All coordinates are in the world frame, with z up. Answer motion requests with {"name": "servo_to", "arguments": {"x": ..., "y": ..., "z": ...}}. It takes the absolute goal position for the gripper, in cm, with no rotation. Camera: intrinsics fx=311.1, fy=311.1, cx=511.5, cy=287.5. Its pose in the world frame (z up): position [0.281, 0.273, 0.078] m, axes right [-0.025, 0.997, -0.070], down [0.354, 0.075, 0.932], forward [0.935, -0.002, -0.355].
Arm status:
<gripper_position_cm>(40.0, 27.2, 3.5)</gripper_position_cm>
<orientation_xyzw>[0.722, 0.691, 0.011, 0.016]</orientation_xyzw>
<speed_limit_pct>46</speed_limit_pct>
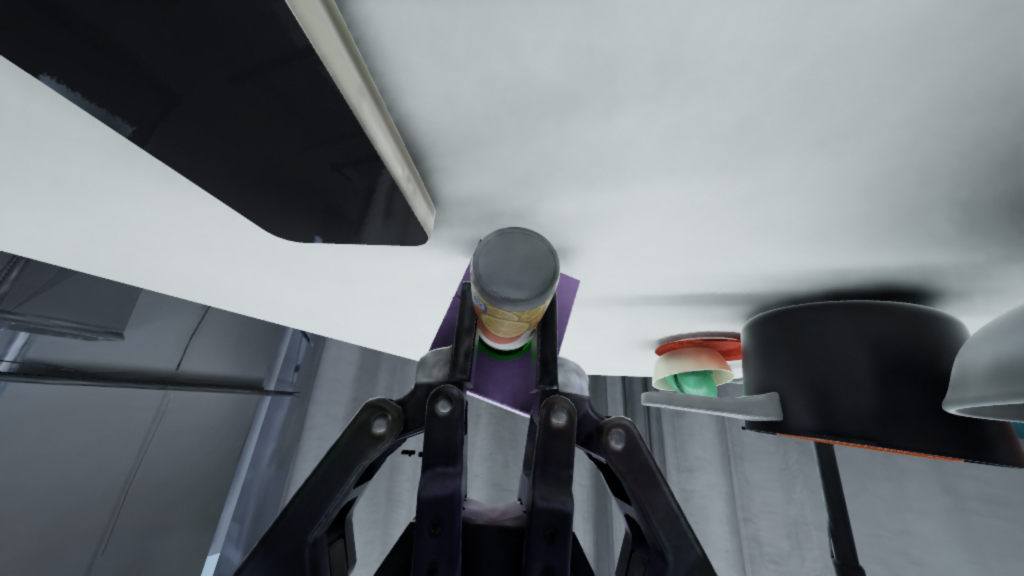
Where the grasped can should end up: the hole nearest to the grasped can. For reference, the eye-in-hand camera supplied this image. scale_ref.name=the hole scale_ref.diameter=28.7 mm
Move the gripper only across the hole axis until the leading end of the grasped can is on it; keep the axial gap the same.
{"name": "servo_to", "arguments": {"x": 40.0, "y": 27.3, "z": 3.5}}

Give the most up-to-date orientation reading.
[0.722, 0.691, 0.011, 0.016]
